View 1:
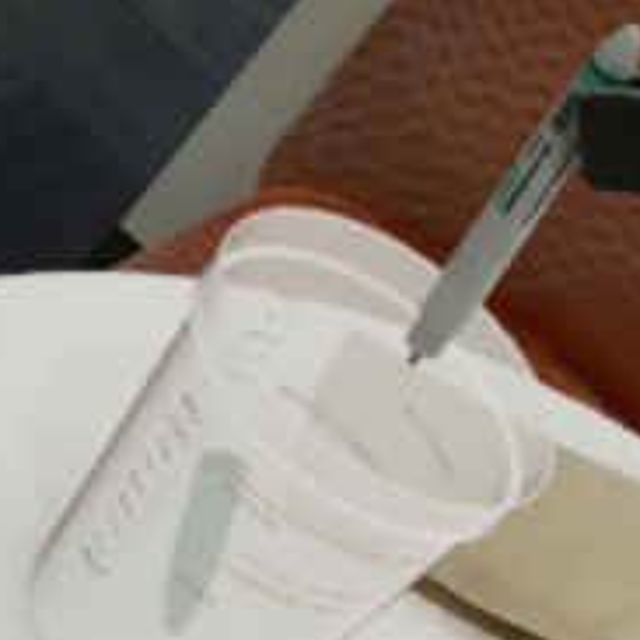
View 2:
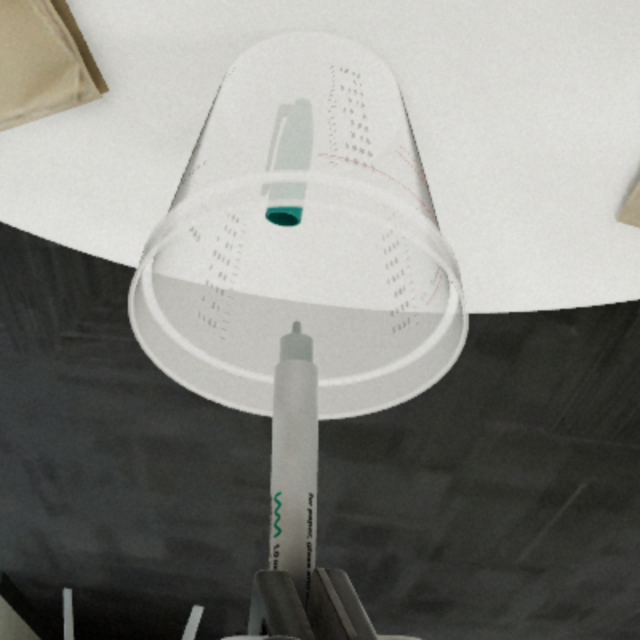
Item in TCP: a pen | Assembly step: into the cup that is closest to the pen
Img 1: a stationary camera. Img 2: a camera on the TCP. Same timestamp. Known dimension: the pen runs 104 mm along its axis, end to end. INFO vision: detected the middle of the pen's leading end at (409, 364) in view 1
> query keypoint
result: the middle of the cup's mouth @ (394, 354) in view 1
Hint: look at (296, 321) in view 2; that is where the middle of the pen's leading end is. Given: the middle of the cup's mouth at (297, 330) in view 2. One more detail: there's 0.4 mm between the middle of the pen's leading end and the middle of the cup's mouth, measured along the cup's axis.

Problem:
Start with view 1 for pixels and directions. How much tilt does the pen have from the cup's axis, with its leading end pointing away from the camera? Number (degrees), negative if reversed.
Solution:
3
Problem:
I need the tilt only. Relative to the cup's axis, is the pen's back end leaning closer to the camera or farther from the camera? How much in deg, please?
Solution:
3 degrees closer
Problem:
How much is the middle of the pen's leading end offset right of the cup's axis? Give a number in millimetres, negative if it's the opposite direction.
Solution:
4
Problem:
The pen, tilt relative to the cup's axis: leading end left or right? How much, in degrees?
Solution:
6 degrees right
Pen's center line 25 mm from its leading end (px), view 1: (460, 289)
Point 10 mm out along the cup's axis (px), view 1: (419, 326)
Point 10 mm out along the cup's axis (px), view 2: (295, 358)
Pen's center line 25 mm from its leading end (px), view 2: (295, 403)
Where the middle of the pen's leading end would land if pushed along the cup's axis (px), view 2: (296, 320)
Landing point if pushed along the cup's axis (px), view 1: (408, 365)
